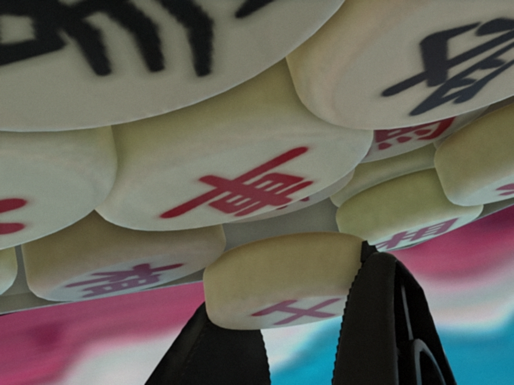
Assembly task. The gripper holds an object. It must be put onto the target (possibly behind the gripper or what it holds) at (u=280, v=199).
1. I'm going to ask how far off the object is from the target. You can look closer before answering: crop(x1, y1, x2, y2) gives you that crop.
crop(130, 65, 450, 385)
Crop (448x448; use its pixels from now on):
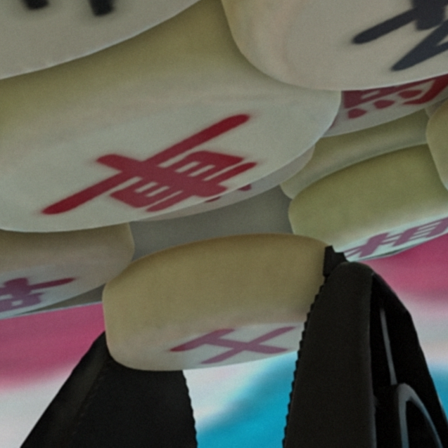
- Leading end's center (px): (218, 267)
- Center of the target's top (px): (210, 188)
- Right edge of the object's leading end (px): (336, 247)
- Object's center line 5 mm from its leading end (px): (226, 310)
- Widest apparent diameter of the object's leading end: 237 px
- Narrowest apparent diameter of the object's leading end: 62 px
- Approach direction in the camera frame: [-0.26, -0.93, 0.26]
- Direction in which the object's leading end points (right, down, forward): [-0.14, -0.92, 0.36]
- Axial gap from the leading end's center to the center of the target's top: 9.8 mm
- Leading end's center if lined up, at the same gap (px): (233, 267)
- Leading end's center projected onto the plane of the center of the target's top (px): (195, 185)
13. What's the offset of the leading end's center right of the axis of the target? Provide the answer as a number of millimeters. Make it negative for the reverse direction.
-1.6
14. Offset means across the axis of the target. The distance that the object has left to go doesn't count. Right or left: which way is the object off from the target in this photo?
It's off to the left.
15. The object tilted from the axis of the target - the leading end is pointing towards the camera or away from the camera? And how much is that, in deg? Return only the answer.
Away, 6°
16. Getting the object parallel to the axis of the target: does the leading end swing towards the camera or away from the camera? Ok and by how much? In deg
Towards, 6°
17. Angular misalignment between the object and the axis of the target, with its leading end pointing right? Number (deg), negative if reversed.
6
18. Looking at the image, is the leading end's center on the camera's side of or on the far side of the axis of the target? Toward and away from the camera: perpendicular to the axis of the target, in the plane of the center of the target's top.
Camera's side
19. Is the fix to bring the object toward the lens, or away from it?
Away from the lens, 2.9 mm.
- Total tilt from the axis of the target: 9°
